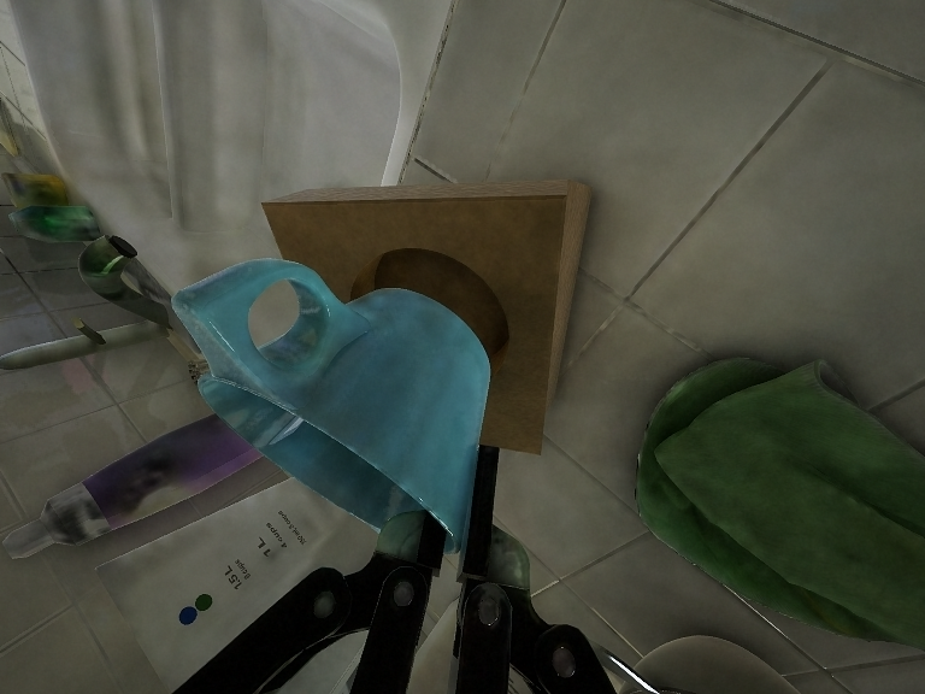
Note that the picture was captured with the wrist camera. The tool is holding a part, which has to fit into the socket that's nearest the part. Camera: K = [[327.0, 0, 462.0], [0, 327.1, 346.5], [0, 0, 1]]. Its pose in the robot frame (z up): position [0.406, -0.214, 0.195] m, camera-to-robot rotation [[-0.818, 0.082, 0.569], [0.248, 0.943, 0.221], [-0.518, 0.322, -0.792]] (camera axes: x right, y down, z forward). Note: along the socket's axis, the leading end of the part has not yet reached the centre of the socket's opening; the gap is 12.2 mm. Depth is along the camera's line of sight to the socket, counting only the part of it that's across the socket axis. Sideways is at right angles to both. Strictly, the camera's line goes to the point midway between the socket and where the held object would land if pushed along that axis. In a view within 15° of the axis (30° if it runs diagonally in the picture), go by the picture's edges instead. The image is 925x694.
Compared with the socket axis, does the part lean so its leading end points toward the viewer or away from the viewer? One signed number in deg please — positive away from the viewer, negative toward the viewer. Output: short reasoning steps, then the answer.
If it were straight, the part would be seen about 42° from end-on
It's seen about 56° from end-on
Its back end leans 56 - 42 = 14° away from the viewer, so its leading end points toward the viewer
So: -14

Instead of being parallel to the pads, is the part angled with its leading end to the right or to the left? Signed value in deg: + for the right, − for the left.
14

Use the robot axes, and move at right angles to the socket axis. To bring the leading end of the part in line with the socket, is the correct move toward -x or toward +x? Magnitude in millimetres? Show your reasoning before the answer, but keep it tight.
Move to the right ≈ -3.3 mm, along [-0.58, 0.74, -0.35]
Move away from the viewer ≈ 0.2 mm, along [0.79, 0.61, -0.03]
x: -3.3 × -0.58 + 0.2 × 0.79 = 2.1 mm
So: +x, 2.1 mm

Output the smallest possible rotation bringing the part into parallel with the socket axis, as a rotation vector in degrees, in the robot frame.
[5, -13, 5]

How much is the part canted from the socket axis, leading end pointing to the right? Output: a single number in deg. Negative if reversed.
4
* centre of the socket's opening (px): (425, 331)
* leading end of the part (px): (422, 349)
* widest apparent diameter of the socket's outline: 170 px
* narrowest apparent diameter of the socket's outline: 132 px
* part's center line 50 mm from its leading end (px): (353, 442)
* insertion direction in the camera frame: [0.26, -0.56, 0.78]
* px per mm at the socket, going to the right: 2.1
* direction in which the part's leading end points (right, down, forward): [0.42, -0.66, 0.62]
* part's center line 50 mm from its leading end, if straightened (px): (369, 434)
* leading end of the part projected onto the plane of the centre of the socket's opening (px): (431, 334)
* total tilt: 14°
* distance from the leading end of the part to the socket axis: 3.4 mm
